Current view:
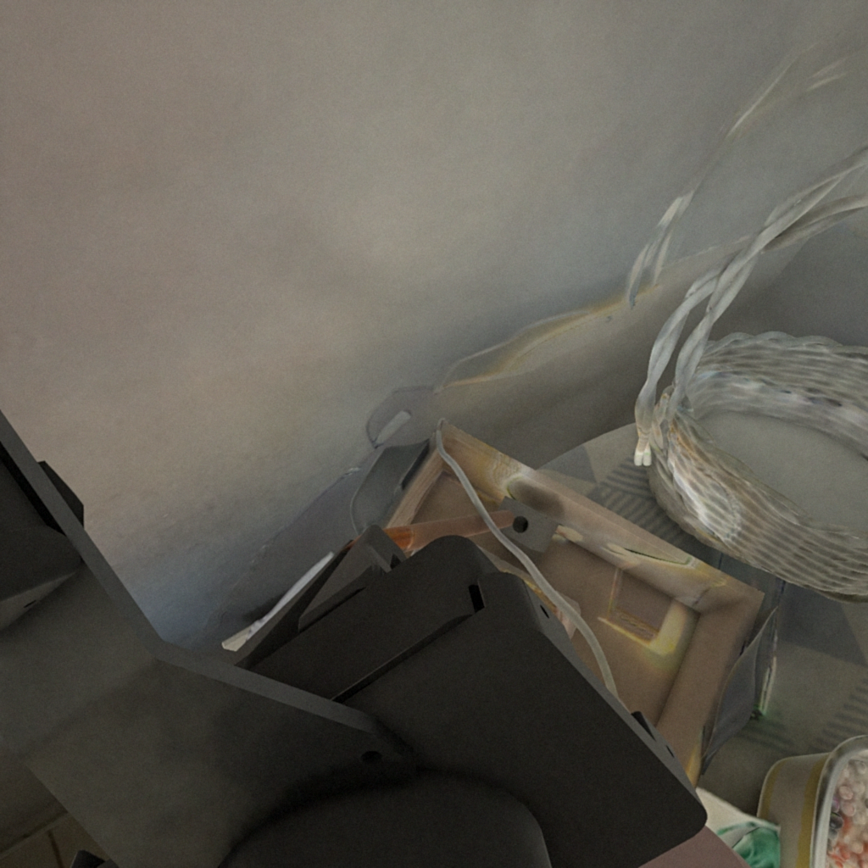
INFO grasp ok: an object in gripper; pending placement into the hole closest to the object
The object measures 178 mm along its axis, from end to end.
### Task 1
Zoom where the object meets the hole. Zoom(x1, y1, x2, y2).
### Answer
zoom(490, 470, 590, 570)
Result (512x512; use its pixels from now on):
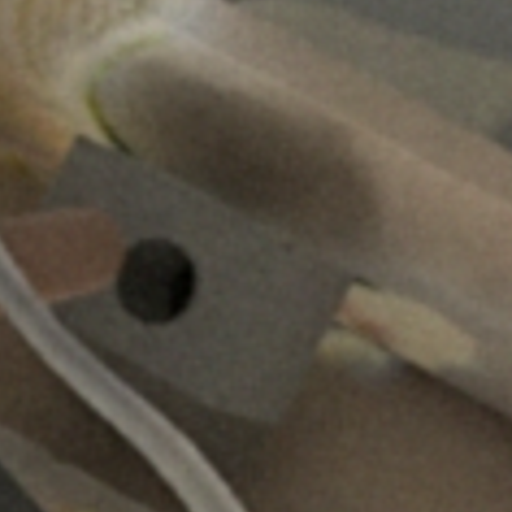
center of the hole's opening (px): [155, 281]
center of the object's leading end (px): [84, 249]
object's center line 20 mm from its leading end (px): [31, 259]
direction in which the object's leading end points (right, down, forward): [0.39, 0.07, 0.92]
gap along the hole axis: 30 mm
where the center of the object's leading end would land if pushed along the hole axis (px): [182, 283]
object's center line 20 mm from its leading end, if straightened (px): [11, 223]
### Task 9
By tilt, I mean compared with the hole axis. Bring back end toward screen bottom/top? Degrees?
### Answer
Toward screen top, 8°
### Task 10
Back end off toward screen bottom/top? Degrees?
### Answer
Toward screen bottom, 8°
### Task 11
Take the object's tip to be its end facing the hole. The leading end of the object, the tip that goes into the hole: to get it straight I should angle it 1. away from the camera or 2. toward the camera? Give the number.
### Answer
2
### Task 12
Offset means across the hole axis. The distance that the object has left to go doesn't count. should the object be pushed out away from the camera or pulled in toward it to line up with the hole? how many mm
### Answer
pushed out away from the camera, 3 mm
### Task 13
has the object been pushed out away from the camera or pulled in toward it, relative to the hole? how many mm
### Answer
pulled in toward the camera, 3 mm
